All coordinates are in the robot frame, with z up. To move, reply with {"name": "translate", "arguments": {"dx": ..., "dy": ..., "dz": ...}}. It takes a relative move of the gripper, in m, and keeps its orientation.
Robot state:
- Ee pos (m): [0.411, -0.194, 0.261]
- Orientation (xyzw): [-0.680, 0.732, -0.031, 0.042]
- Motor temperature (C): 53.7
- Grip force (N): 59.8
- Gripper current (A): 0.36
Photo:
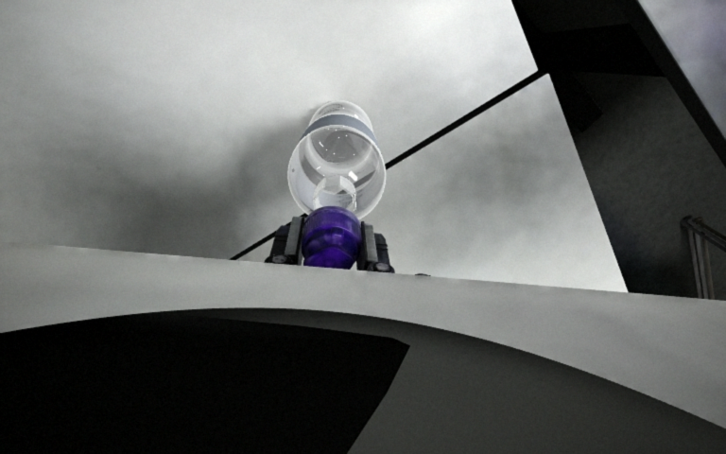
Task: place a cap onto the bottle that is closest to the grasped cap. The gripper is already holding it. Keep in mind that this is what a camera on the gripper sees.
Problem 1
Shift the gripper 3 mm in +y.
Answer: {"name": "translate", "arguments": {"dx": 0.000, "dy": 0.003, "dz": 0.000}}
